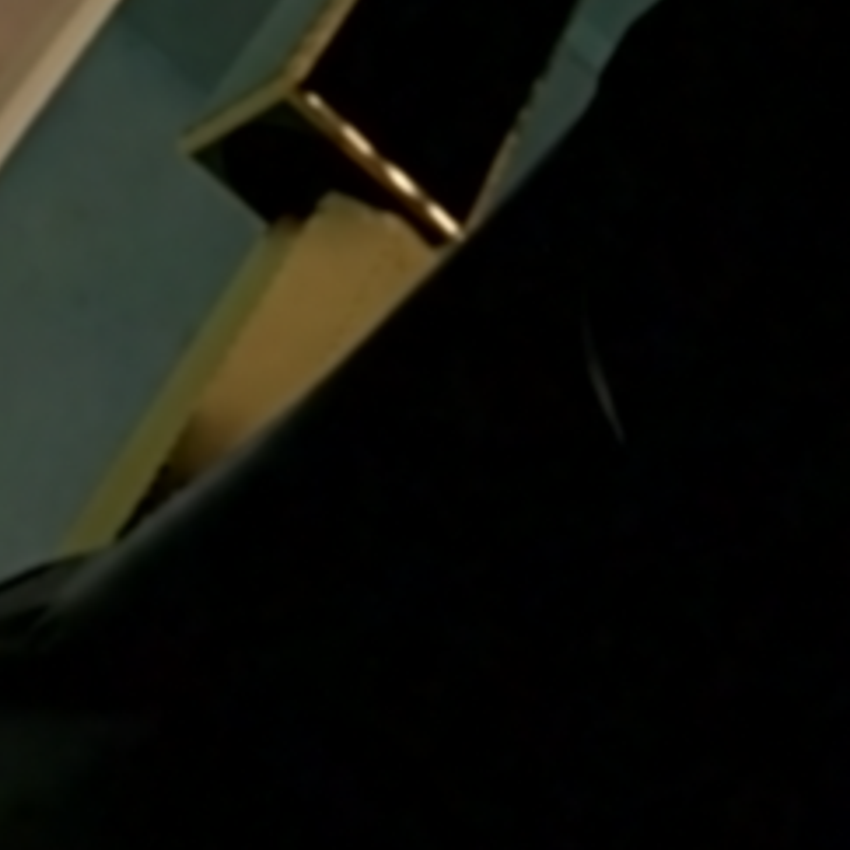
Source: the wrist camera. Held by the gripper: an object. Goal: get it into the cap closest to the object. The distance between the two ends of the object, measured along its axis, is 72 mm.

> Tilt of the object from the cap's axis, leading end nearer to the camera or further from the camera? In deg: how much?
Further, 1.6 degrees
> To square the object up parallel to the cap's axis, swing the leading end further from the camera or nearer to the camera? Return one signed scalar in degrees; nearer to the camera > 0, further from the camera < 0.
1.6
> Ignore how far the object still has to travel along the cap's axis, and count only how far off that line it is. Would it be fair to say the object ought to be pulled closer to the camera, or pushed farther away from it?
pushed
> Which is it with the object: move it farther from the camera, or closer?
Move it farther from the camera, 3.5 mm.
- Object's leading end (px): [366, 260]
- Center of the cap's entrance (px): [312, 196]
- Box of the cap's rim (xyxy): [223, 124, 405, 263]
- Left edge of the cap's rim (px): [224, 143]
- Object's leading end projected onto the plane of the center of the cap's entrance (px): [388, 220]
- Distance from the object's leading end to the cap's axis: 7.8 mm
